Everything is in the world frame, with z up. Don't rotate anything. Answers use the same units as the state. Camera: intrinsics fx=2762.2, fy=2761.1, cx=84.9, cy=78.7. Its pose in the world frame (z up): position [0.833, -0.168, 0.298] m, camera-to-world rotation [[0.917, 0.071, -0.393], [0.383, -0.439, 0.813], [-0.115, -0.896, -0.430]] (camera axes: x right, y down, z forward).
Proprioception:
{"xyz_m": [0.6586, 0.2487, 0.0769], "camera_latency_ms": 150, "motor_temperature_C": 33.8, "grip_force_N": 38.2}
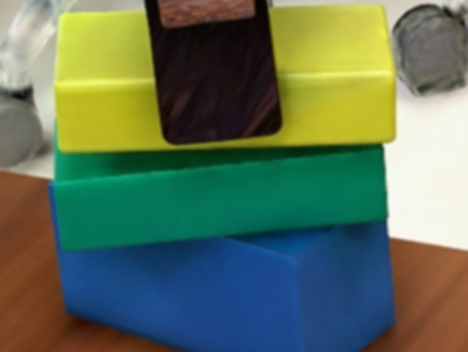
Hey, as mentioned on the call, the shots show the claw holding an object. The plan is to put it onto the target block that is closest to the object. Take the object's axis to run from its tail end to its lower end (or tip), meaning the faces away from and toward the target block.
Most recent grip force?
38.2 N

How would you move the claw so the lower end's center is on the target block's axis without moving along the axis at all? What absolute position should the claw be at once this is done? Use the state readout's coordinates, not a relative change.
[0.6548, 0.2521, 0.0769]
